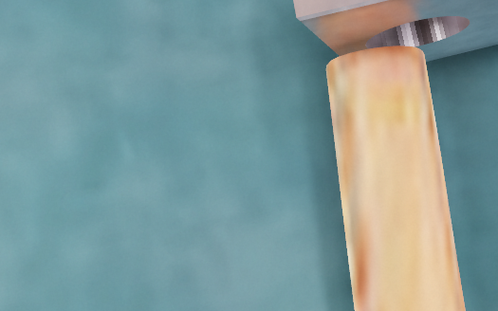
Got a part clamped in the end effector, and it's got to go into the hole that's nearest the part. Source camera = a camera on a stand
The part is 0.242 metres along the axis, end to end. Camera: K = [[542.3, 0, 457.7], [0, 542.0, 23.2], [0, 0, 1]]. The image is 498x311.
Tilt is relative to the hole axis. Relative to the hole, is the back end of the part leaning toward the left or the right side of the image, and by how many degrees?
Toward the left side, 4 degrees
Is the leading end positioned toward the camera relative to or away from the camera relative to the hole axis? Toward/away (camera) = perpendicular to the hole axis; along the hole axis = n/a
away
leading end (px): [375, 56]
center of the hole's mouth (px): [418, 34]
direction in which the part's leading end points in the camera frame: [-0.17, -0.96, 0.23]
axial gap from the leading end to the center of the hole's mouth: 2.2 mm
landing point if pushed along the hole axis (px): [373, 48]
